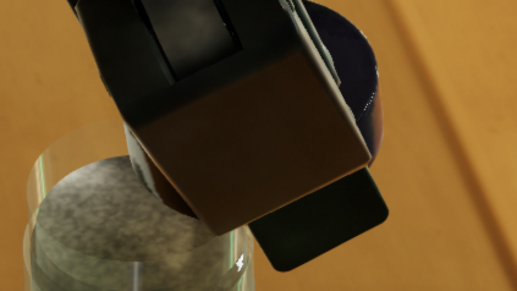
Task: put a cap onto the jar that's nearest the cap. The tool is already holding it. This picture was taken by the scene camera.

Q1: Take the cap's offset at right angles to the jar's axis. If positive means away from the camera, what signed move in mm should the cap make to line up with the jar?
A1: +8.3 mm
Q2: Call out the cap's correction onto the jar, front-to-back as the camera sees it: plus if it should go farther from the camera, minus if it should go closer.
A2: +8.3 mm
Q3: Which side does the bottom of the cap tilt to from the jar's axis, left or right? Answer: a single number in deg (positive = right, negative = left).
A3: 6
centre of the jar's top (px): (137, 221)
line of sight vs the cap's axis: 46°
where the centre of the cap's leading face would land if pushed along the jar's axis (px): (256, 250)
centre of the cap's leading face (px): (256, 133)
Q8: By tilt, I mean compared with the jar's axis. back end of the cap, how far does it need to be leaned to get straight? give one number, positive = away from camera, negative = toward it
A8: +4°
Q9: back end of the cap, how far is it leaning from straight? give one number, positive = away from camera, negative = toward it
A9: -4°
